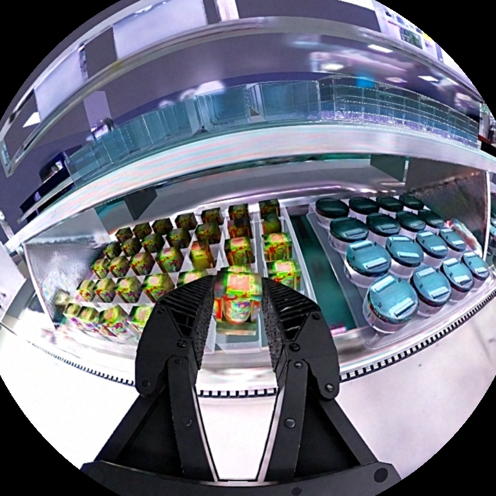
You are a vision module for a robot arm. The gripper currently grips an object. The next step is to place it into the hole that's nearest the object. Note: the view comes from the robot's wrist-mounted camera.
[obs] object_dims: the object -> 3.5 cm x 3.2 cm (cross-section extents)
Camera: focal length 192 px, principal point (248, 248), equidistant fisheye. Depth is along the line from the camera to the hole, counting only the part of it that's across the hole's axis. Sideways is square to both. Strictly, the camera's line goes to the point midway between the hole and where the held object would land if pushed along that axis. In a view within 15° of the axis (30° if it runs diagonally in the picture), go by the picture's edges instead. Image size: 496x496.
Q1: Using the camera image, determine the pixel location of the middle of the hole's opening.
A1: (236, 322)

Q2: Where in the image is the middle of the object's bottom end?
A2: (236, 319)

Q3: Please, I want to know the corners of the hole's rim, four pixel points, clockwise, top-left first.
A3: (217, 306), (257, 303), (259, 341), (213, 343)

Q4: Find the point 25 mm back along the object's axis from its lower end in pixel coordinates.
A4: (237, 304)

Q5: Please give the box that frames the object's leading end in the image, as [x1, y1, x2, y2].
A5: [220, 304, 250, 335]

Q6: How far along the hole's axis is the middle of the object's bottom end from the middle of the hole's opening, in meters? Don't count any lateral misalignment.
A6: 0.0052 m

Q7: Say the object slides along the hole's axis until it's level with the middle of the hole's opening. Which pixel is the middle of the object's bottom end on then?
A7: (237, 322)

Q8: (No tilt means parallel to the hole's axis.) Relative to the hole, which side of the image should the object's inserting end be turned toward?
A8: Right

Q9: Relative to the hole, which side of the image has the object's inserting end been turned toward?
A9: Left

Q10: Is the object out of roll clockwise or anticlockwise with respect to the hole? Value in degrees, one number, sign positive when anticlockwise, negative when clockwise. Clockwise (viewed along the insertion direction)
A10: 0

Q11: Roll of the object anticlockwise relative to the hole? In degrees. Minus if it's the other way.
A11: 0

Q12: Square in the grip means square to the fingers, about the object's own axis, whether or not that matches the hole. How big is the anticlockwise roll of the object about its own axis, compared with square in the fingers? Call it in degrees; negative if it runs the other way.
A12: -1
